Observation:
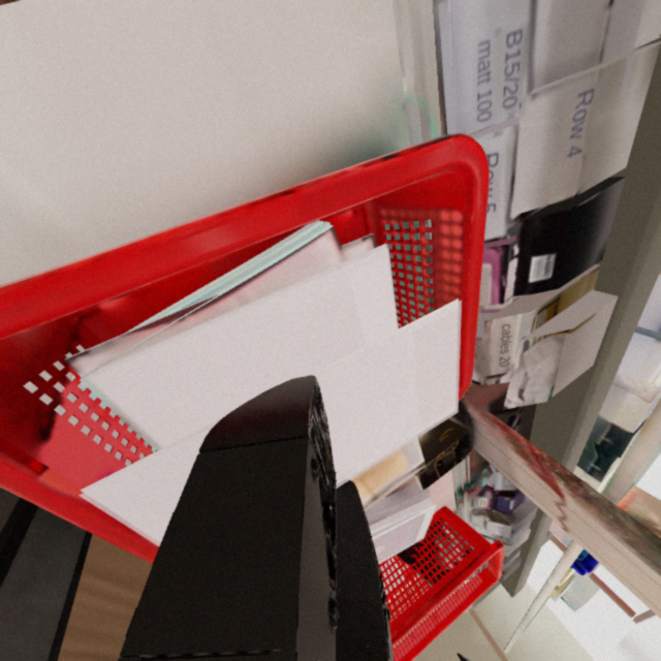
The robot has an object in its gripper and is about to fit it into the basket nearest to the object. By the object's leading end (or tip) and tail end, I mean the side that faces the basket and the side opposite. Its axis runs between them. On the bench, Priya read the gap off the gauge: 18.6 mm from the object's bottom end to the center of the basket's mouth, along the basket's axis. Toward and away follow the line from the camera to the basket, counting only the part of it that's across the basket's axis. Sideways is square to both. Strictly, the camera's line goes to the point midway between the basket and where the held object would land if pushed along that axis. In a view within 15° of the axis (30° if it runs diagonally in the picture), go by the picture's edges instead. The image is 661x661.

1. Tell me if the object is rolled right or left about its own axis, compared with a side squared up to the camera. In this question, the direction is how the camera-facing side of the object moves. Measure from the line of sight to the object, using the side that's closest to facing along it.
right

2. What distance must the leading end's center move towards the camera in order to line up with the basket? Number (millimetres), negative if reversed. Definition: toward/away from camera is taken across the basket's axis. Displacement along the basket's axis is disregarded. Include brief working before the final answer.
Leading end at (327, 437), basket at (312, 390)
Gap along the axis ≈ 18.6 mm
Pushed straight in, it lands at (314, 413)
Its miss has a component of 20.4 px away from the camera
Scale that way ≈ 1.26 px/mm
Offset = 20.4 / 1.26 = 16.2 mm
=> +16.2

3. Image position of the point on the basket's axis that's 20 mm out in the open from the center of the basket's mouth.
(328, 414)

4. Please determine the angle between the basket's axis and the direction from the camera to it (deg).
44°
